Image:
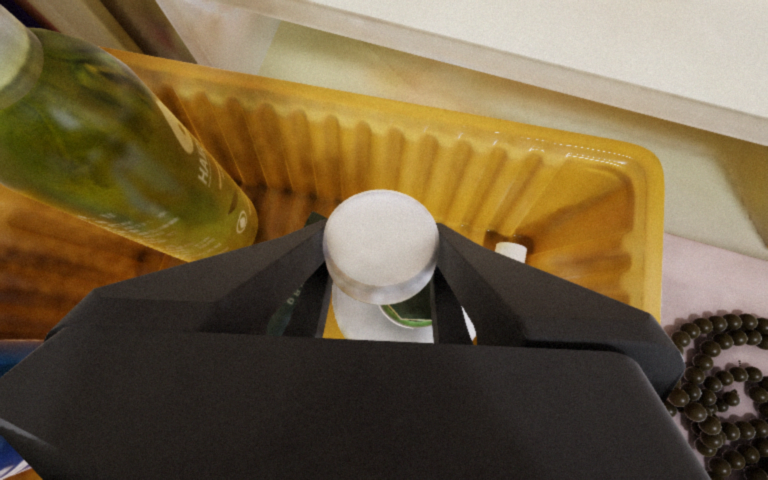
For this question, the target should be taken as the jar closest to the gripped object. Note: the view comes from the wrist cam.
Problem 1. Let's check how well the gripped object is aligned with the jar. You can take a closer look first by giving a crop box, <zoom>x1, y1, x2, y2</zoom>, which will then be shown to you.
<zoom>250, 150, 550, 450</zoom>
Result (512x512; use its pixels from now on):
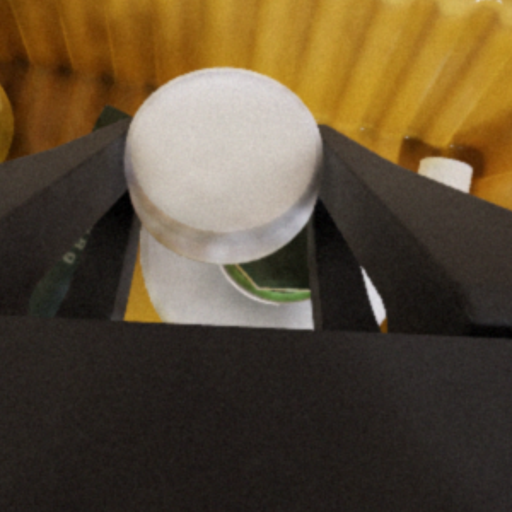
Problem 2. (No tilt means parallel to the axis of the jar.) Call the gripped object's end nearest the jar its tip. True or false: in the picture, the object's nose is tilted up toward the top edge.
False
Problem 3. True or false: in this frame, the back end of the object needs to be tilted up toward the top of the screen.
False
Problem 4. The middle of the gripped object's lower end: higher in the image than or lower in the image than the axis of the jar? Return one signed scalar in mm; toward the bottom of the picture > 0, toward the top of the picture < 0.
-5.5
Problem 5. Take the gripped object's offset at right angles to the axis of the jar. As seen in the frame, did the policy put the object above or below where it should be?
Above
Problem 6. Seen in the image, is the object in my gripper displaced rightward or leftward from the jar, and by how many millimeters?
Leftward, 12.1 mm
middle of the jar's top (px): (288, 222)
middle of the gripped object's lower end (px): (223, 174)
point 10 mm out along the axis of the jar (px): (293, 213)
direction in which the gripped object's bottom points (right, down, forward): [-0.01, 0.51, 0.86]
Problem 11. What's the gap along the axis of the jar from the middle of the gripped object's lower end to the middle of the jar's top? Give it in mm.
Can't tell exactly when looking along the axis: probably 7 to 20 mm. A look from the side would settle it.
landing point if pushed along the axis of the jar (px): (224, 193)
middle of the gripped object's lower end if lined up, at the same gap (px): (296, 207)
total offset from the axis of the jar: 13.3 mm
